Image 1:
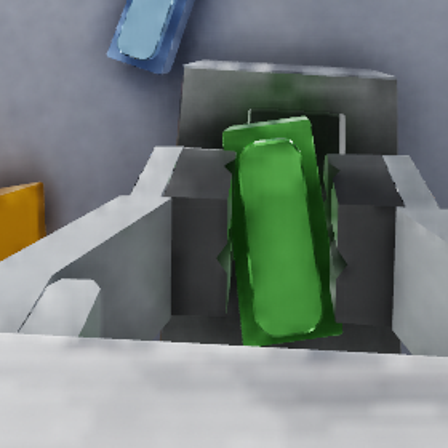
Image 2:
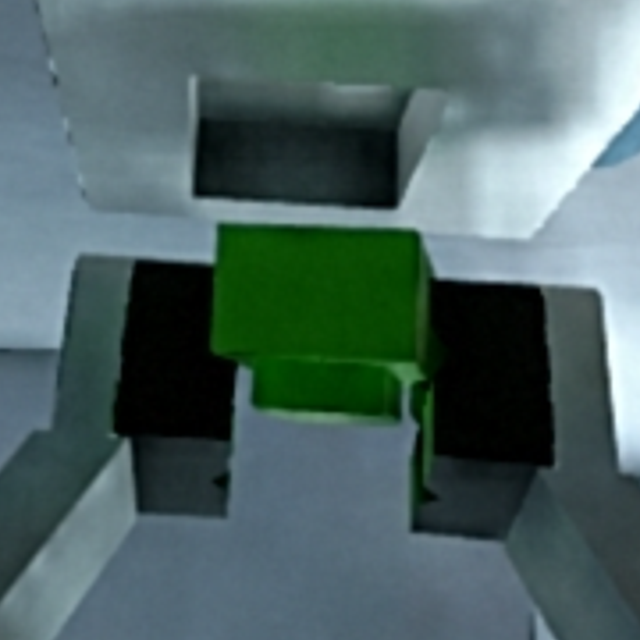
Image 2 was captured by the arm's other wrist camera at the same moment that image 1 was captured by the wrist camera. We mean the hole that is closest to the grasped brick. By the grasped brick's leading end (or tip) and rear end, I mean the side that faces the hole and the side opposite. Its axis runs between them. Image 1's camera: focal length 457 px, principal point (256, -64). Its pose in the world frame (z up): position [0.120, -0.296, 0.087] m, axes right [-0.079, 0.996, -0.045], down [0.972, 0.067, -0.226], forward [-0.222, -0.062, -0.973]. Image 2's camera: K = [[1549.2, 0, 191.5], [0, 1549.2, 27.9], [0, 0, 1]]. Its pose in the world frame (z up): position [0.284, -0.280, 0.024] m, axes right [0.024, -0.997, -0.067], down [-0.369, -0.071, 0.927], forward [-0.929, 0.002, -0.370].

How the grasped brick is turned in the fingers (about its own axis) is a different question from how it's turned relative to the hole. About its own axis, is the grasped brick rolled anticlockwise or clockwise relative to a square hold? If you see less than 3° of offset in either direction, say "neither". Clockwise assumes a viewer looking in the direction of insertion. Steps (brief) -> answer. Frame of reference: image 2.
Across its leading end, its midline runs from (246, 250) to (429, 256)
Square in the fingers, that would run from (245, 247) to (429, 258)
So it's rolled about 9° anticlockwise
So: anticlockwise
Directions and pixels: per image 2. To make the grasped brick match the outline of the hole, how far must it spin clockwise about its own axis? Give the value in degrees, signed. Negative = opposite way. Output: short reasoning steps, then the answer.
Across its leading end, its midline runs from (246, 250) to (429, 256)
Matched to the hole, that would run from (245, 247) to (429, 259)
So it's rolled about 11° anticlockwise
So: 11
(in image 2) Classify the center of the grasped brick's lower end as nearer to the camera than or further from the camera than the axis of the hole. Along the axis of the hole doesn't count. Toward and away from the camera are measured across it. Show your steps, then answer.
Image 2: leading end at (337, 253), hole at (305, 151)
Image 1: leading end at (278, 211), hole at (293, 204)
Let g be the gap along the axis, d the offset away from image 2's camera, and s the offset to the right in image 2
s ≈ 3.1 mm
In image 2 it looks 8.8 mm out along the axis: 0.95 g + 0.3 d = 8.8
In image 1 it looks 1.0 mm out along the axis: 0.3 g - 0.95 d - 0.08 s = 1.0
Solving: g = 8.8 mm, d = 1.5 mm
So: further
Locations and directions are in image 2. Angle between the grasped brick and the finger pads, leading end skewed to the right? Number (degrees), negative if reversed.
-1
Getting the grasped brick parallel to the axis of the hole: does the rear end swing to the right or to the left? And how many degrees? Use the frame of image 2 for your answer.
0°
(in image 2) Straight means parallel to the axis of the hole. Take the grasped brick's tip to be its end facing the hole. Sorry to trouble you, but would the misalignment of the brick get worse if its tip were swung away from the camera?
No
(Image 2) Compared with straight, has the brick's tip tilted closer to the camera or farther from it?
Closer to the camera.
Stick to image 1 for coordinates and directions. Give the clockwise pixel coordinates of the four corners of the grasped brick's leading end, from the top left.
(226, 126), (306, 115), (337, 307), (246, 319)
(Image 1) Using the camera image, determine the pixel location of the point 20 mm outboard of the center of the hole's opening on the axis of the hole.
(298, 246)
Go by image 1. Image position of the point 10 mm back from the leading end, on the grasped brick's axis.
(278, 226)
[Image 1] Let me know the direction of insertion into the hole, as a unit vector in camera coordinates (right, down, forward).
[0.04, 0.23, 0.97]
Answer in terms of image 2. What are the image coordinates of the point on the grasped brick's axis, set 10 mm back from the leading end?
(332, 369)
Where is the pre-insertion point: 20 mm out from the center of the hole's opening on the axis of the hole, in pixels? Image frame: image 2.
(296, 378)
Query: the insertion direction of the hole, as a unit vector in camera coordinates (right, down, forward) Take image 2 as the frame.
[0.07, -0.93, 0.37]
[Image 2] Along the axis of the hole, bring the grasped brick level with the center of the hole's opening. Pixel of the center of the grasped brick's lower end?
(340, 157)
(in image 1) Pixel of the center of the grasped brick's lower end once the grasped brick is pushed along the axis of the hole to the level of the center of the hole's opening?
(278, 196)
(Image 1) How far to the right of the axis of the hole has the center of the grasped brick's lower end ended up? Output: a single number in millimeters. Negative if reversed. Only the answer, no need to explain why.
-3.1
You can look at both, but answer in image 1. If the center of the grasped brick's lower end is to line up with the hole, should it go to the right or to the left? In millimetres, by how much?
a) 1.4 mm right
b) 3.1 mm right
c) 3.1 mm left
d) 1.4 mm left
b
